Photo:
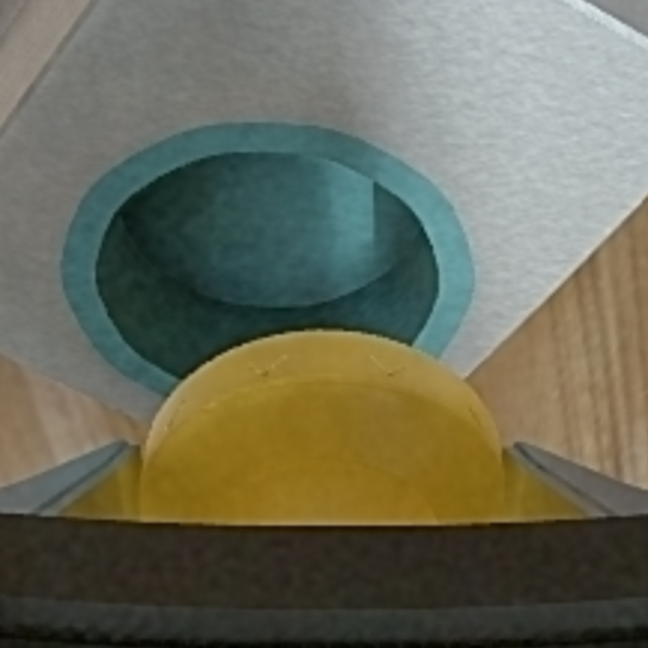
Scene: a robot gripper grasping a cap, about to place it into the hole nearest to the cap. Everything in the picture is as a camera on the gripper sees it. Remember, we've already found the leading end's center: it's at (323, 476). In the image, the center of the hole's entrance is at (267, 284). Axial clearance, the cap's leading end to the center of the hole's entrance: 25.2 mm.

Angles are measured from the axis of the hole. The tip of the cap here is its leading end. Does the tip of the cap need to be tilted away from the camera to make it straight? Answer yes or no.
no

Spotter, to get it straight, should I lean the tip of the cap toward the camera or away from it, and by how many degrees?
Toward the camera, 12.9°

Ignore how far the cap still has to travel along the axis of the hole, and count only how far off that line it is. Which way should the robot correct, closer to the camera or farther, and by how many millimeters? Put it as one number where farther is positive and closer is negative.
-7.3 mm

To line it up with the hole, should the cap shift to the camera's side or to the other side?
the camera's side
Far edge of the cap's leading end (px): (318, 604)
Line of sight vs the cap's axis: 36.8°
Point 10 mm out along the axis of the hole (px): (264, 340)
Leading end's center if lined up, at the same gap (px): (259, 433)
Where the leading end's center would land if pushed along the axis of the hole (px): (323, 327)
